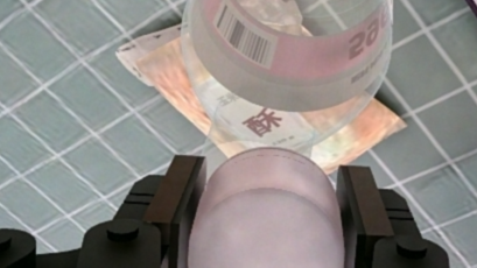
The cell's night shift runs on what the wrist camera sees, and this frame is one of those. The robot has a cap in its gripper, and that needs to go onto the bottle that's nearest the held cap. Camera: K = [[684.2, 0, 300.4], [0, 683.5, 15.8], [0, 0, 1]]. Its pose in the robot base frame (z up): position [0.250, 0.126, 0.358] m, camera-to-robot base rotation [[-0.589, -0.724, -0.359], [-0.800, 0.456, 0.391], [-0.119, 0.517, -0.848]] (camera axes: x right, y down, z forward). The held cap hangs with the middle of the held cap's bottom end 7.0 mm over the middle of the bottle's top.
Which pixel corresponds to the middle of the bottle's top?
(250, 183)
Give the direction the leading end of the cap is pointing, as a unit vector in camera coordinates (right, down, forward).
[-0.02, -0.18, 0.98]
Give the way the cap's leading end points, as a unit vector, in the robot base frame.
[-0.21, 0.31, -0.92]
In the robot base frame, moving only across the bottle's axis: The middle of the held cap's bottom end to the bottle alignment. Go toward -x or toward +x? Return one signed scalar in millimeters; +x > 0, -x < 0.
+4.0
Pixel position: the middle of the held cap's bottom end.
(269, 211)
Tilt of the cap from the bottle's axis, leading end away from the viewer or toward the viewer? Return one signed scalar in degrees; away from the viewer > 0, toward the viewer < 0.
+22
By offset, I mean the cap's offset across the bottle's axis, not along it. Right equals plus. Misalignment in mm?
5.7 mm
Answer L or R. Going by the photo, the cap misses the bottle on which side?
R
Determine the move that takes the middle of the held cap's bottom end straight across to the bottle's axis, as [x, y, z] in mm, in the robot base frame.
[4.0, 4.0, 0.0]
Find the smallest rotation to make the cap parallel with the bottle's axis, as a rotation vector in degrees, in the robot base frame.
[-18, -13, 0]
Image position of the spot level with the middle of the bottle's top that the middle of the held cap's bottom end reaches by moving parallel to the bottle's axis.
(274, 188)
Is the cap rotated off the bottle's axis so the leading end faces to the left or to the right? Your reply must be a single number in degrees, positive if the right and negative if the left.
-3
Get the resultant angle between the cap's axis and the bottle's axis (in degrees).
22
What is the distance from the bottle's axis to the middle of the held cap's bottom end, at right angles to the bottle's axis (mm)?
5.7
